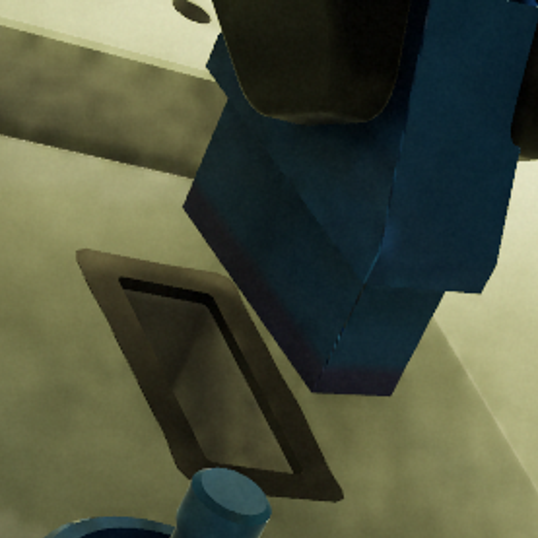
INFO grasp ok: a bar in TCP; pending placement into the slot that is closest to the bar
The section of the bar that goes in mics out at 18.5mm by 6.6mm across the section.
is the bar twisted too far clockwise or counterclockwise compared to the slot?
counterclockwise

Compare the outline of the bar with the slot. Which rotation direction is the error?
Counterclockwise

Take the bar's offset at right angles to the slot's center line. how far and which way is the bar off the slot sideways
2.5 mm right

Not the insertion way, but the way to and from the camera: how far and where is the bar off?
0.8 mm too far from the camera

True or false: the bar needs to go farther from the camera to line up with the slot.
False
